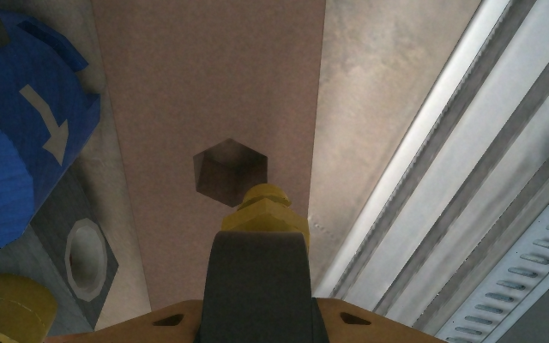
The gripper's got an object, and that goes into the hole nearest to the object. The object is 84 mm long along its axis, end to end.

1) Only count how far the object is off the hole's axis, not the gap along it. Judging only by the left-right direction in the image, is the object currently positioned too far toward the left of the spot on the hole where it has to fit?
No

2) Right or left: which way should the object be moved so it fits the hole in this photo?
left

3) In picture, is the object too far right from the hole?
Yes

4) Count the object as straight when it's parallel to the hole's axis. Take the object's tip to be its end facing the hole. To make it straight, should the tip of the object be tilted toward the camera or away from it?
The tip should be tilted 6° toward the camera.

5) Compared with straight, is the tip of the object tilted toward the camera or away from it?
The tip is tilted 6° away from the camera.

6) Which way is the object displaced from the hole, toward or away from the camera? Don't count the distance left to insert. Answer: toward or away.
away
